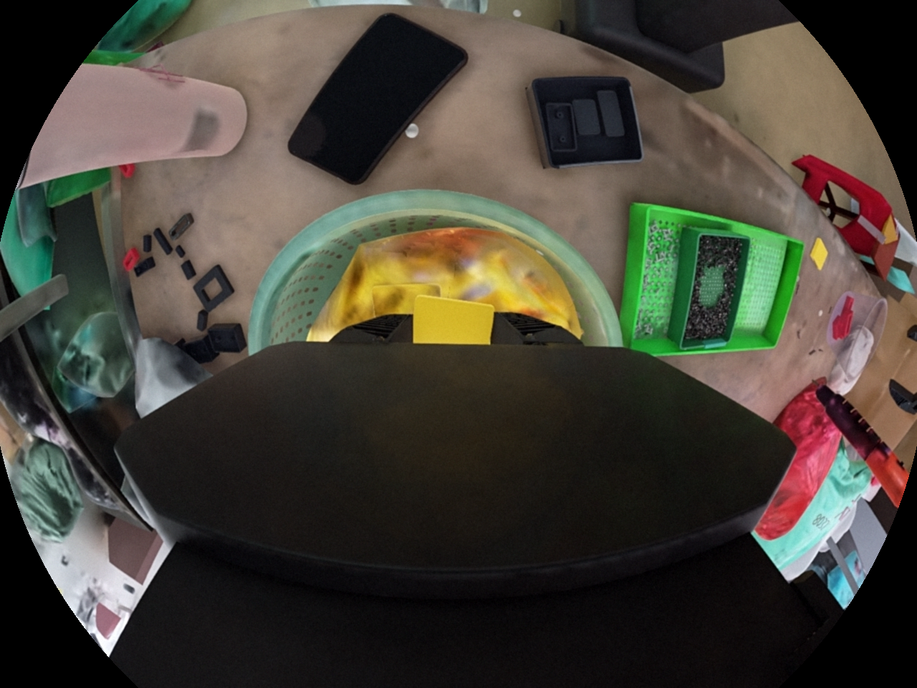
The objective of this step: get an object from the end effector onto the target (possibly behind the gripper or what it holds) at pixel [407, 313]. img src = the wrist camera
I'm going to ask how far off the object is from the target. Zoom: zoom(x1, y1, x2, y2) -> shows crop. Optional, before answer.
zoom(340, 210, 590, 460)
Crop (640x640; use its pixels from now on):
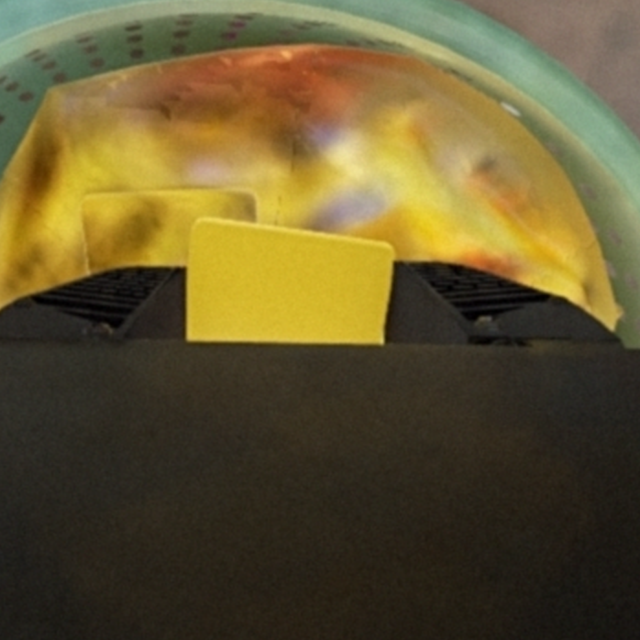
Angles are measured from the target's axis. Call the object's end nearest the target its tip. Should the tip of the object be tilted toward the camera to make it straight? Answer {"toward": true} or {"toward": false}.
{"toward": true}
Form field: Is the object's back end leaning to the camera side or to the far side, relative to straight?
The back end leans 14° to the camera side.
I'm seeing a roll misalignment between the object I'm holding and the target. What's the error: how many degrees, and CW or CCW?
9° CW
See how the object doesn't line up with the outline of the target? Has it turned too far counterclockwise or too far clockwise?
clockwise
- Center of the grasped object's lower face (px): (284,306)
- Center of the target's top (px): (170,265)
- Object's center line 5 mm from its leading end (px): (283,311)
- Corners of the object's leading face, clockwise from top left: (196,215), (393,243), (368,393), (179,367)
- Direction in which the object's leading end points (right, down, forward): [0.00, -0.25, 0.97]
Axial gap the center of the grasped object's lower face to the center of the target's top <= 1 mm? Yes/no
No
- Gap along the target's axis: 19.1 mm
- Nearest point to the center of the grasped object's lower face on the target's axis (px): (157,302)
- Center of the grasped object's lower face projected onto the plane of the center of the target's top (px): (285,268)
